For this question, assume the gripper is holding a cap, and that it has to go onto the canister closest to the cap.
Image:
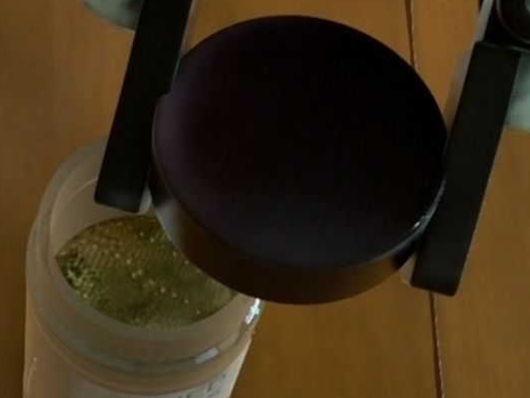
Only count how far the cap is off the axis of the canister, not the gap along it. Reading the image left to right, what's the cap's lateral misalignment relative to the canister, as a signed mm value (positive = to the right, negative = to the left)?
+18.4 mm
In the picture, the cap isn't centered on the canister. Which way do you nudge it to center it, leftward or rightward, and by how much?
Leftward, 18.4 mm
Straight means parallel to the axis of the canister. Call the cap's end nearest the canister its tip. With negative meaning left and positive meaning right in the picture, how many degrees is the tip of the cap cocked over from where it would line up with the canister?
2°
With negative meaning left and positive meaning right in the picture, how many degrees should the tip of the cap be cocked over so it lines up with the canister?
-2°
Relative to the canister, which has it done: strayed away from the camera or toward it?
away
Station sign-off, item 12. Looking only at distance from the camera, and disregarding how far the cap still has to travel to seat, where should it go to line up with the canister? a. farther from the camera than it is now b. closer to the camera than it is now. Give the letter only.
b
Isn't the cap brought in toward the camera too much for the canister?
No
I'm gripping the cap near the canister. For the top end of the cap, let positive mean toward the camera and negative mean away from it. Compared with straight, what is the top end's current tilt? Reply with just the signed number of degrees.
-5
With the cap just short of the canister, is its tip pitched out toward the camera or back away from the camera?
Out toward the camera
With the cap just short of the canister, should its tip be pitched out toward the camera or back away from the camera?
Back away from the camera
